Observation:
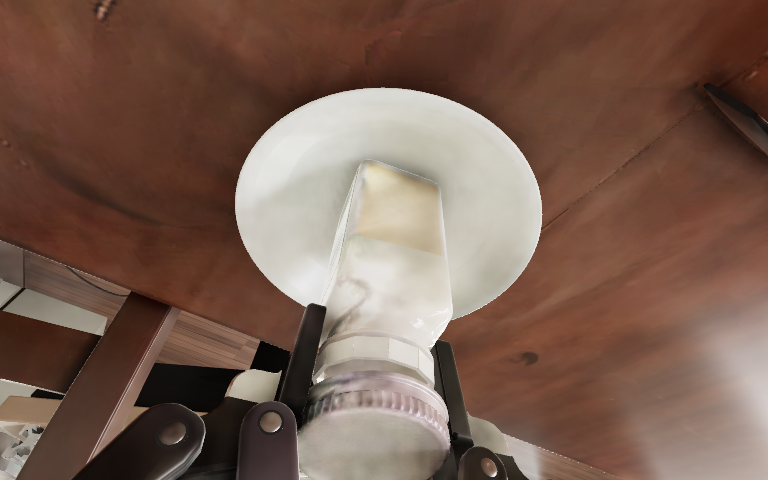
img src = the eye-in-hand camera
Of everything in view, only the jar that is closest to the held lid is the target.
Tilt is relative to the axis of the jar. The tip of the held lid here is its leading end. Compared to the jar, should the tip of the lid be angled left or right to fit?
Right.
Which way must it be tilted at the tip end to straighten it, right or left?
right
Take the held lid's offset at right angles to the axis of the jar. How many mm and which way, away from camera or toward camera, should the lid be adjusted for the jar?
2 mm away from the camera.
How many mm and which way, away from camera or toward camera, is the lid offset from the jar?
2 mm toward the camera.
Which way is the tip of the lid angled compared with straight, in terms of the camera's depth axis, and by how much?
Away from the camera, 9°
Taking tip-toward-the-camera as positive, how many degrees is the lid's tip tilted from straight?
-9 degrees
